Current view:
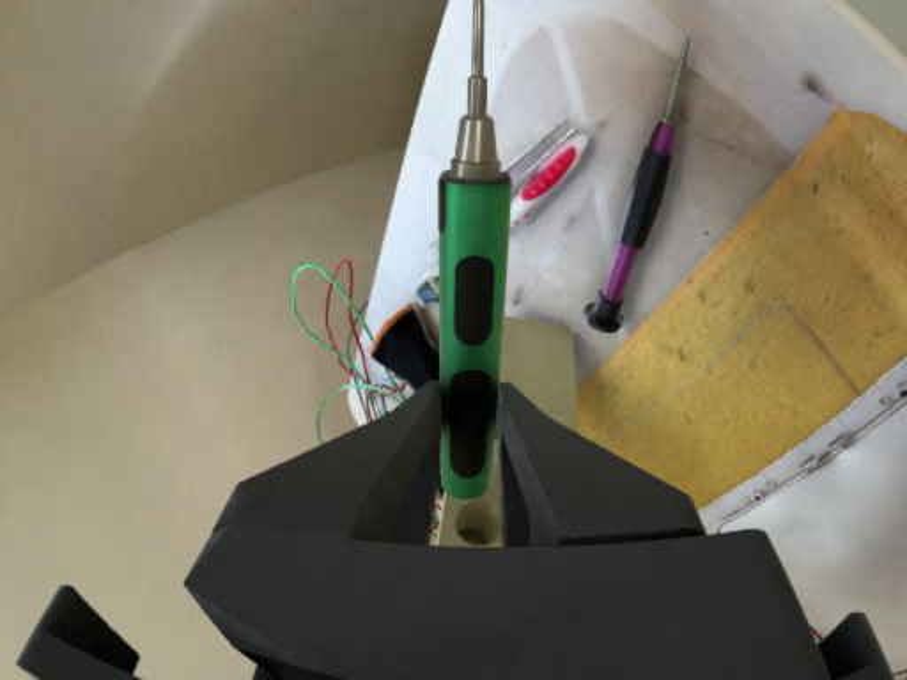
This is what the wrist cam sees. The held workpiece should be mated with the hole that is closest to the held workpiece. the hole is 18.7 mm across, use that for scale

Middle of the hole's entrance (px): [479, 522]
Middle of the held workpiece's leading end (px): [465, 482]
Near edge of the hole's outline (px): [472, 544]
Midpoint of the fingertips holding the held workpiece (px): [470, 401]
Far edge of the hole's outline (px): [485, 502]
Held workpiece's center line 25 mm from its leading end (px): [467, 425]
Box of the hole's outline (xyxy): [454, 500, 503, 545]
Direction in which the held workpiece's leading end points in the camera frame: [-0.01, 0.86, 0.52]
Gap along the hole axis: 29.7 mm
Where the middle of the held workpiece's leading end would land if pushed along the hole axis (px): [456, 516]
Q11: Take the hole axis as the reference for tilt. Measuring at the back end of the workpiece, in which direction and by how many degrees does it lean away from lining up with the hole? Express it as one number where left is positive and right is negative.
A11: +9°
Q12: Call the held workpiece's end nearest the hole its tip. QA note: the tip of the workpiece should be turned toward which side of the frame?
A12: Left
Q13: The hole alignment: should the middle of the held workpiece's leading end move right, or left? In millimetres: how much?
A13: 9.0 mm right
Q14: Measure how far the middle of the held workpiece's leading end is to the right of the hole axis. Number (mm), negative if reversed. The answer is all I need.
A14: -9.0
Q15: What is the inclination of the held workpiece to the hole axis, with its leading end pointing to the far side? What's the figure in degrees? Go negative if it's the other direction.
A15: -13
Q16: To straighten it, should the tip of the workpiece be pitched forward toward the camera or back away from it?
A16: The tip should be pitched back away from the camera.
